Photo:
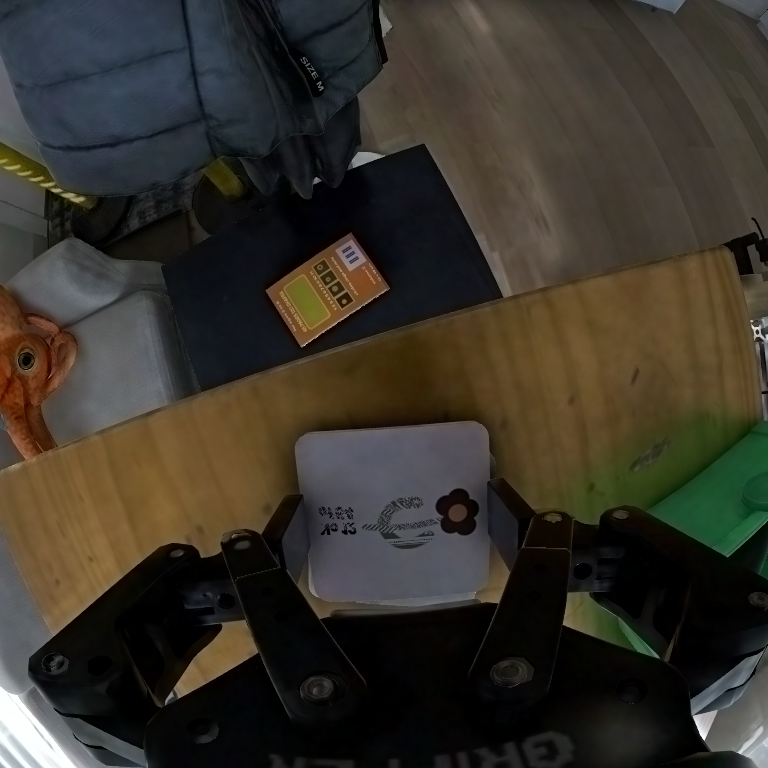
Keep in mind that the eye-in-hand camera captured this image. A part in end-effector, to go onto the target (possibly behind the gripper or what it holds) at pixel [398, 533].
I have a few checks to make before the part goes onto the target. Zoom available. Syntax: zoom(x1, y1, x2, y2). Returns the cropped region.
zoom(210, 340, 570, 700)
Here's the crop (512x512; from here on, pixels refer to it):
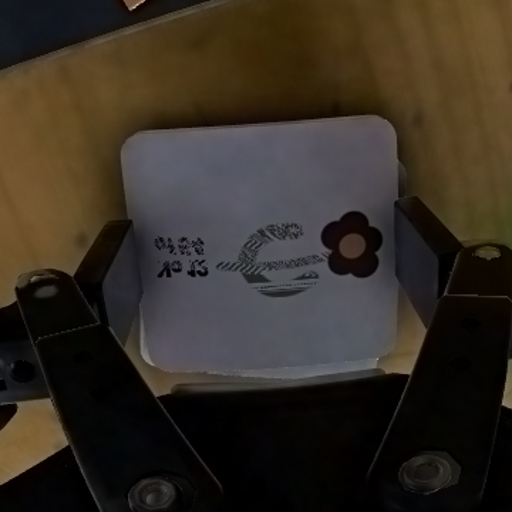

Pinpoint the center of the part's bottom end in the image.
(266, 253)

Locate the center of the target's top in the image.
(268, 275)

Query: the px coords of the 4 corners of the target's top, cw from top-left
(145, 137), (413, 159), (373, 381), (137, 364)

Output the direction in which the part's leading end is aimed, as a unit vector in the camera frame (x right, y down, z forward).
[0.01, -0.05, 1.00]

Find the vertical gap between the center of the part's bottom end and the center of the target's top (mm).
2.4 mm

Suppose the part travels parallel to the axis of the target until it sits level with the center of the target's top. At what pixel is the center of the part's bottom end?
(265, 249)

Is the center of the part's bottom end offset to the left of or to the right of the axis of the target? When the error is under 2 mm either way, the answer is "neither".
neither

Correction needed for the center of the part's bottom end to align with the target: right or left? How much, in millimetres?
right, 0.4 mm

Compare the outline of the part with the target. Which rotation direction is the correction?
Clockwise

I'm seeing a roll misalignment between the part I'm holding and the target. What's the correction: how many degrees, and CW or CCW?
9° CW

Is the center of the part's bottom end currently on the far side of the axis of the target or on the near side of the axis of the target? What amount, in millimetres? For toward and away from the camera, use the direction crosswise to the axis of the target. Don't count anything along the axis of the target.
near side, 7.6 mm

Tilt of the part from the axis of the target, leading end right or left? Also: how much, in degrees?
left, 1°
